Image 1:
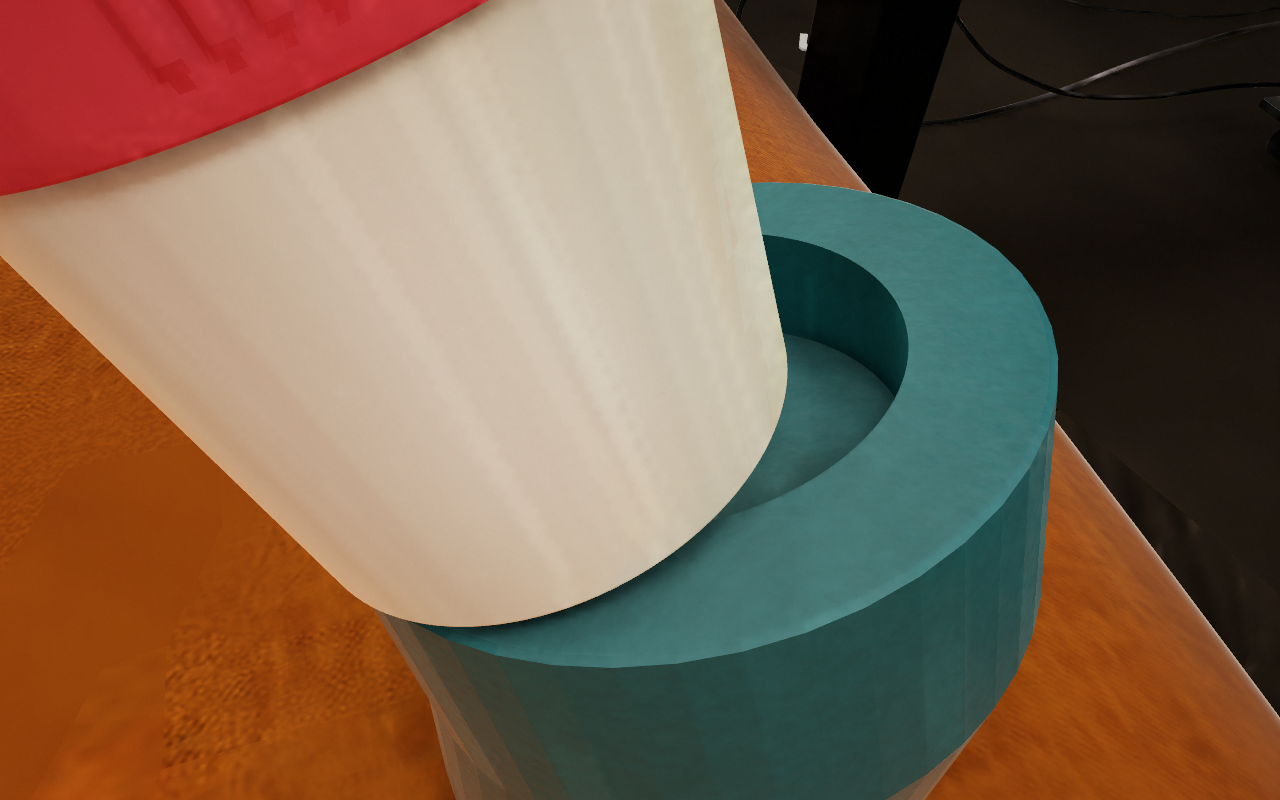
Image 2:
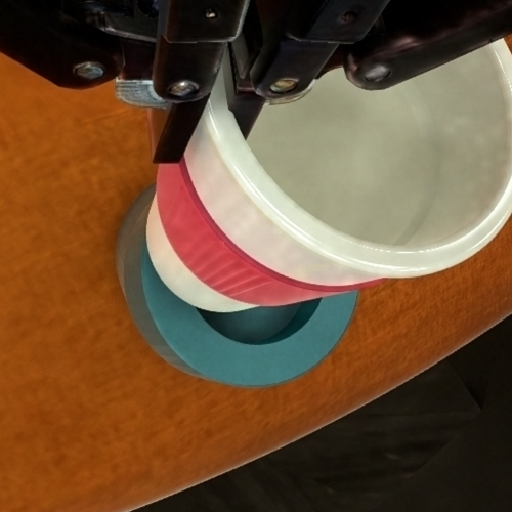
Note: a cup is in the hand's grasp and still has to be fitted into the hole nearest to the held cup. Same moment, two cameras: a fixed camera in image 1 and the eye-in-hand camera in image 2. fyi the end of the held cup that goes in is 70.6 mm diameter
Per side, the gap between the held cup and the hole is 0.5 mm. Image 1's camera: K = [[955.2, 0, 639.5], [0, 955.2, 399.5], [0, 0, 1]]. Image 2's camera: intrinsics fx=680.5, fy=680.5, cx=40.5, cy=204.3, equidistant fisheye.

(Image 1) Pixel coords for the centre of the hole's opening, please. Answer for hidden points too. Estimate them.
(666, 356)
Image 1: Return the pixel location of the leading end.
(543, 413)
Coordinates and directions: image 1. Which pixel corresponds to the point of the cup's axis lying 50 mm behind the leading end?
(361, 82)
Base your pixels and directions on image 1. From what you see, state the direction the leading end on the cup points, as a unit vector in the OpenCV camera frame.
[0.31, 0.69, 0.65]
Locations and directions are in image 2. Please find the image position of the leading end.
(221, 235)
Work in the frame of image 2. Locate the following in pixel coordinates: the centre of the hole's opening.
(258, 266)
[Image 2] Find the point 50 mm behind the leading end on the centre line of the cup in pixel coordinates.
(253, 205)
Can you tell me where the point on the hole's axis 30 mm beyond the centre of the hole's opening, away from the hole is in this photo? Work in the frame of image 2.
(285, 259)
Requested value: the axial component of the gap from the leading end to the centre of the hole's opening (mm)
6.6 mm
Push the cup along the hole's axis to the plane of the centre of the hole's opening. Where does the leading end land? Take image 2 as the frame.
(217, 237)
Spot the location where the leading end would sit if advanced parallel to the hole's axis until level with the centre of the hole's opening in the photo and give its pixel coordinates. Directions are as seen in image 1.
(555, 448)
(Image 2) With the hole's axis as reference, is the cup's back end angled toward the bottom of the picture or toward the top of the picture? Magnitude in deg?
Up, 6°
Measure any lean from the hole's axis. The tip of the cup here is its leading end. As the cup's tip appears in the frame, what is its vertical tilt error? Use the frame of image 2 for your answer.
Tip tilted down
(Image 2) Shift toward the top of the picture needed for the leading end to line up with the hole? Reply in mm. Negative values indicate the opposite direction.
-18.4
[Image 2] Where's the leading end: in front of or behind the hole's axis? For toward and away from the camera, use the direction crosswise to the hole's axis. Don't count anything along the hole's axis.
In front
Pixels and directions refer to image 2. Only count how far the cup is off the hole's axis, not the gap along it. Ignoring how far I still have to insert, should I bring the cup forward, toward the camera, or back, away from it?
I should bring it back.
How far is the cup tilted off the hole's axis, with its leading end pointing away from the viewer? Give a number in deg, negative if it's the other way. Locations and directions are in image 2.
3
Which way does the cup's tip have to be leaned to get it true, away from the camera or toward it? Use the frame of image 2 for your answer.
Toward
